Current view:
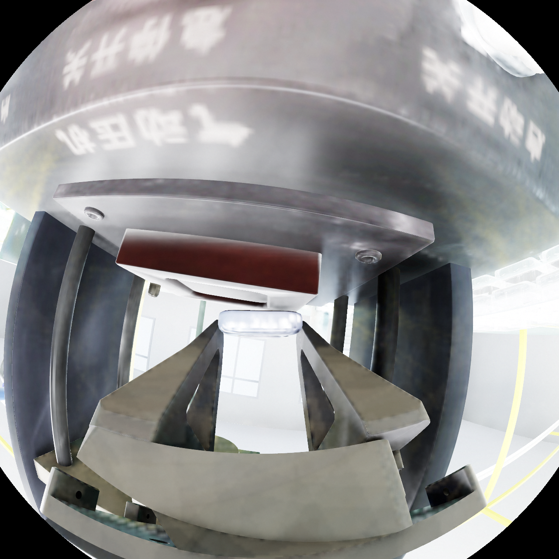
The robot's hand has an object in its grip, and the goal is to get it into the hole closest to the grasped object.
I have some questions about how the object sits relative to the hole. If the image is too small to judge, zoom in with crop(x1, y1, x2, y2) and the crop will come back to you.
crop(150, 170, 450, 470)
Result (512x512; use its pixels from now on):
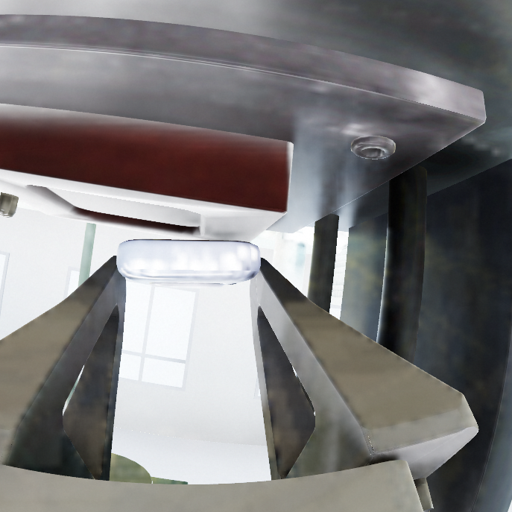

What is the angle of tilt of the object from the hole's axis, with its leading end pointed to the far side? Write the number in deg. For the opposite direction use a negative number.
3

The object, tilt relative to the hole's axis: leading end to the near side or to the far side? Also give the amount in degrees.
Far side, 3°

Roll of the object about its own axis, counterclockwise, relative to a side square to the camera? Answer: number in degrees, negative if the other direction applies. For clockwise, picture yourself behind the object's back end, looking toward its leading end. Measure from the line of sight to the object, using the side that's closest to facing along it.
-2

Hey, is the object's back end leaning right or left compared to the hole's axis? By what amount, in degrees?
Right, 8°

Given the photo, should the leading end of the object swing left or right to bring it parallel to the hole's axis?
Right

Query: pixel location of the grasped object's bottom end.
(187, 249)

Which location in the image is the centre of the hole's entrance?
(124, 215)

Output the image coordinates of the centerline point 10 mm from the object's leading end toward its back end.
(187, 282)

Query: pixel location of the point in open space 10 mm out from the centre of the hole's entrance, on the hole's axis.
(118, 249)

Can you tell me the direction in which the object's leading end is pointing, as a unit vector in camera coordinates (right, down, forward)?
[0.00, -0.96, 0.28]

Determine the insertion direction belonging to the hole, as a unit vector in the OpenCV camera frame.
[0.14, -0.96, 0.24]

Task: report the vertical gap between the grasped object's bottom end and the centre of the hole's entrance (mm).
6.3 mm

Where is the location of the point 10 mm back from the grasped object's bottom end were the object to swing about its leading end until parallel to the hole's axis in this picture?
(182, 281)

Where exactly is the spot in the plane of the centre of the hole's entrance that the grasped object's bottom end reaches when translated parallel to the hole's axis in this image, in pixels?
(190, 229)
